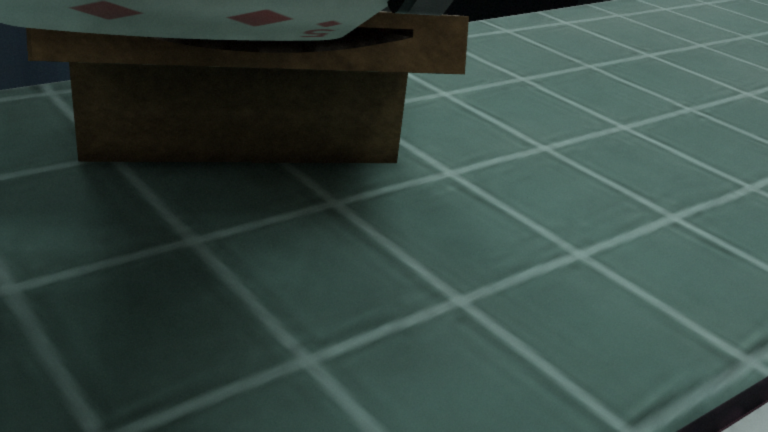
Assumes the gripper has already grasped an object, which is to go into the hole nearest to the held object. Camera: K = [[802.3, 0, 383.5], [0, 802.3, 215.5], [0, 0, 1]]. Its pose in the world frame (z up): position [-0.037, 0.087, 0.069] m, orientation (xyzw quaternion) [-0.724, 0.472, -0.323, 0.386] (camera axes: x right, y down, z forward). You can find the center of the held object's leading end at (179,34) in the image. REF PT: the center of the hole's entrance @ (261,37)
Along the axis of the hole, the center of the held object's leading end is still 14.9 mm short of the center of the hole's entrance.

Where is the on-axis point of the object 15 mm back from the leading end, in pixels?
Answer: (183,19)
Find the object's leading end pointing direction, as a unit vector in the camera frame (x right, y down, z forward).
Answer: [-0.28, -0.05, 0.96]
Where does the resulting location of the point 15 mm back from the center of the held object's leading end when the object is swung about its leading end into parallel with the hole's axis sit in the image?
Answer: (176,38)
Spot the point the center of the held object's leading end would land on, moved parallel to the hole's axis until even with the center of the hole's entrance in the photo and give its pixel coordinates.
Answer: (181,31)
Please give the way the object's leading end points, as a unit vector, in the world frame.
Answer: [0.72, 0.52, -0.45]
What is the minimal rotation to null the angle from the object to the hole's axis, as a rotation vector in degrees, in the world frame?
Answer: [5, -10, -4]
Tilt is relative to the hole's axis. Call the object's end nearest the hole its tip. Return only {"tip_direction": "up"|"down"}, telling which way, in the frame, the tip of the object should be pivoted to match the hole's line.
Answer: {"tip_direction": "up"}
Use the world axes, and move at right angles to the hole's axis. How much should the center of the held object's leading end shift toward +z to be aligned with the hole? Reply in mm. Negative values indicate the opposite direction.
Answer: -0.5
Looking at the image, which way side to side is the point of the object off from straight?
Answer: Left
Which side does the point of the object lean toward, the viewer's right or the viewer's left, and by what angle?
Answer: The viewer's left, 4°
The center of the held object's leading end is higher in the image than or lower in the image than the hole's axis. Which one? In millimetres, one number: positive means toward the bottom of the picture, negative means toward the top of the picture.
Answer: -1.3
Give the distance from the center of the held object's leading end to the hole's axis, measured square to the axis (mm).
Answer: 15.2 mm
